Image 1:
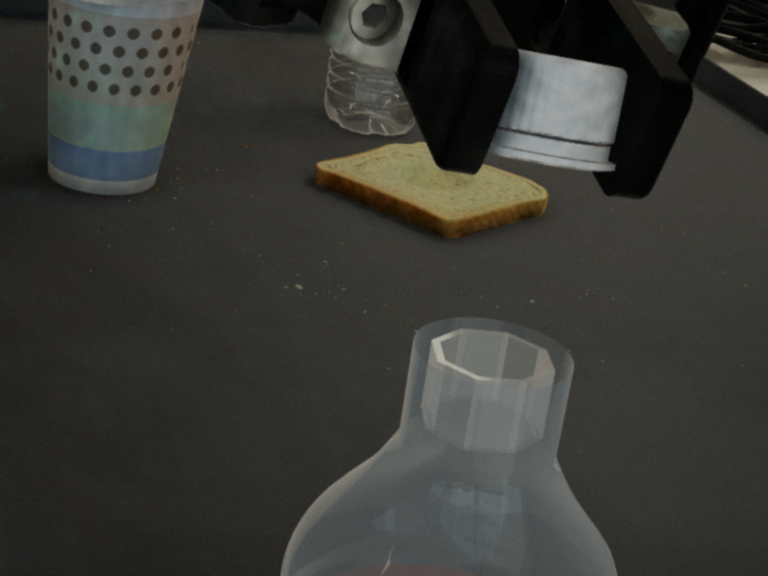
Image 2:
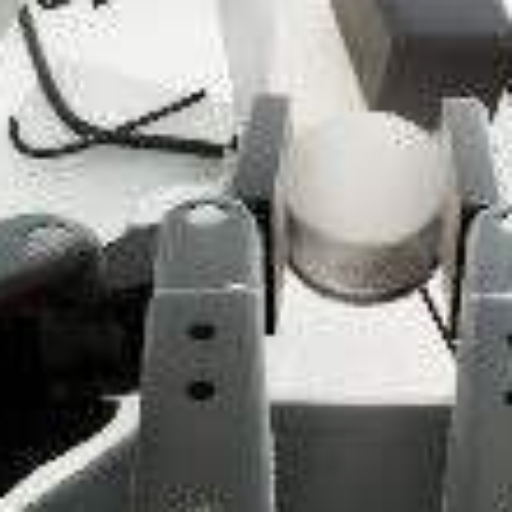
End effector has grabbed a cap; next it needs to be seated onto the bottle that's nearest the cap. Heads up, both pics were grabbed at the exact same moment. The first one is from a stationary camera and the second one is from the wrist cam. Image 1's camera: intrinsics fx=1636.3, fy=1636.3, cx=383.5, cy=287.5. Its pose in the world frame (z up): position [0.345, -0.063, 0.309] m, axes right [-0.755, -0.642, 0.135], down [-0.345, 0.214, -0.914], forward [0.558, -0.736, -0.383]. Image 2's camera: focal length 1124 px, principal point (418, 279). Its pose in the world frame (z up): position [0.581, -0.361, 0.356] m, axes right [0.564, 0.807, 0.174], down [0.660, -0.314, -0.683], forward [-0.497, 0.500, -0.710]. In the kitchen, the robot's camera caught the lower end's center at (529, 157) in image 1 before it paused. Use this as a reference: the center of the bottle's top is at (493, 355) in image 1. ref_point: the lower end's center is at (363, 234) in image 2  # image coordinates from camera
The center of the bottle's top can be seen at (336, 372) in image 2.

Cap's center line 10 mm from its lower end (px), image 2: (364, 198)
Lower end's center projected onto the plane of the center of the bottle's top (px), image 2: (336, 372)
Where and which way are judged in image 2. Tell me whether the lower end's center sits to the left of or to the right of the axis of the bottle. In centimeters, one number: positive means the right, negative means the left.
0.0
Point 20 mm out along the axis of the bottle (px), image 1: (512, 245)
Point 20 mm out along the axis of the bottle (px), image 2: (351, 299)
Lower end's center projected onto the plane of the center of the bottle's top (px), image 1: (493, 355)
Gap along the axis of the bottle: 3.5 cm
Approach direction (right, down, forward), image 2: [-0.17, 0.68, 0.71]
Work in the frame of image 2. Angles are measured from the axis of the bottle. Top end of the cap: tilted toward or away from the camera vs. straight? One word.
toward
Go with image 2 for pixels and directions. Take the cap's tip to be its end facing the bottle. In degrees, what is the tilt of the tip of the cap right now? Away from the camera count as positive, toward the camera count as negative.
+12.8°
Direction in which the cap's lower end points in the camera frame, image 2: [-0.06, 0.52, 0.85]
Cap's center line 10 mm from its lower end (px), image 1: (541, 95)
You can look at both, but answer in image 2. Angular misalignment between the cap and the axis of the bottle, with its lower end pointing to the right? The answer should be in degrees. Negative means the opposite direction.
4.8
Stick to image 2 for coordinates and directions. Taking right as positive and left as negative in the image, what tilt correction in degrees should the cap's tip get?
-4.8°
